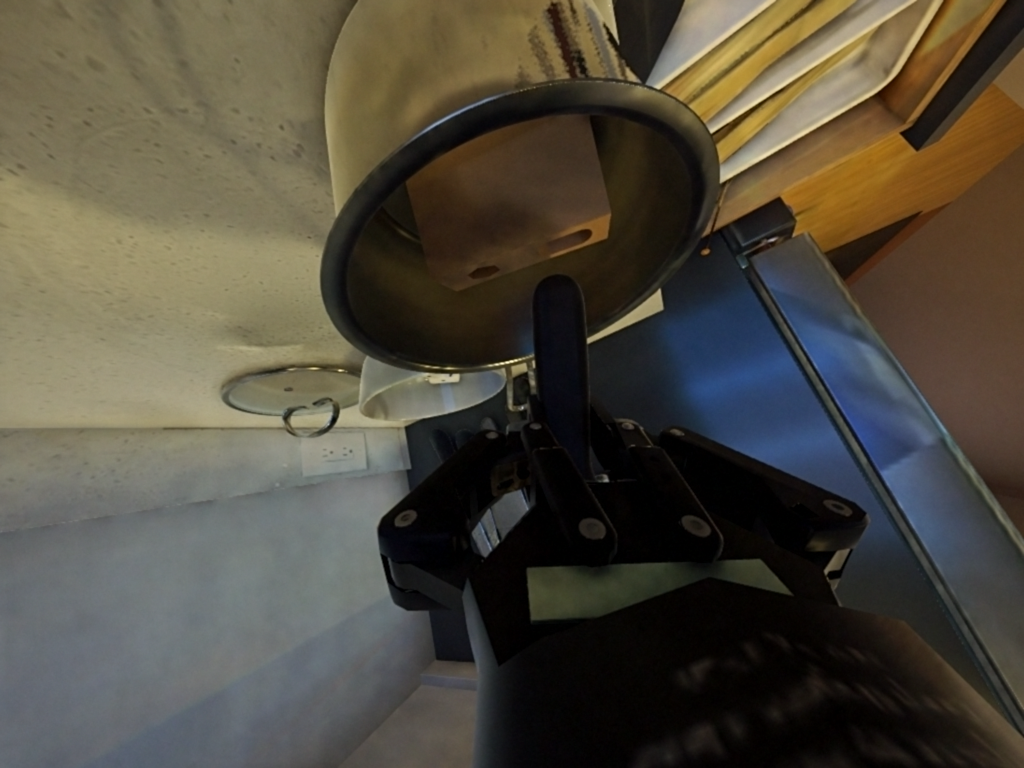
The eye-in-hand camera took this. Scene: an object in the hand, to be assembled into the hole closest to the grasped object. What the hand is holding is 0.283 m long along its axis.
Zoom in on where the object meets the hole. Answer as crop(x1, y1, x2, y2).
crop(450, 150, 740, 440)
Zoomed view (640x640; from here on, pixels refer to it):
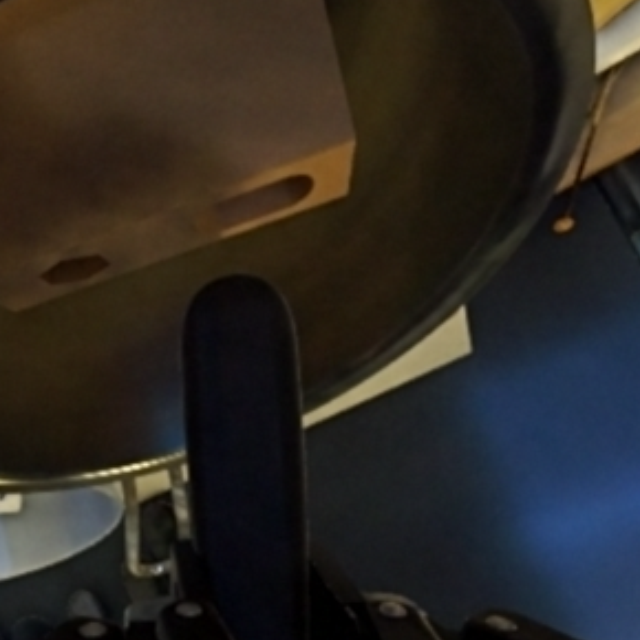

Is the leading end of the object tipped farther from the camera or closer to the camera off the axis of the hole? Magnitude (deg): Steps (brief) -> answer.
If it were straight, the object would be seen about 76° from end-on
It's seen about 62° from end-on
Its back end leans 76 - 62 = 14° closer to the camera, so its leading end points farther from the camera
Answer: 14° farther

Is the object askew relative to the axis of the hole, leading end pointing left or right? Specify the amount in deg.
9° right

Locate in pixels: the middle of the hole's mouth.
(253, 205)

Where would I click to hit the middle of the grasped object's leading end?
(232, 280)

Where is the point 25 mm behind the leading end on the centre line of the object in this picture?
(239, 370)

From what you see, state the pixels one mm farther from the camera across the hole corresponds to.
1.4

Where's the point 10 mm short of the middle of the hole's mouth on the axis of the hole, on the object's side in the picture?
(263, 244)

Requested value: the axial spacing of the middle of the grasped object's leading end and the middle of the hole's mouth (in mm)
16.0

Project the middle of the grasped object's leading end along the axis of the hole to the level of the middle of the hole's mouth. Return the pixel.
(218, 220)

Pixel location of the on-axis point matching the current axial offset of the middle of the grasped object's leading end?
(268, 266)
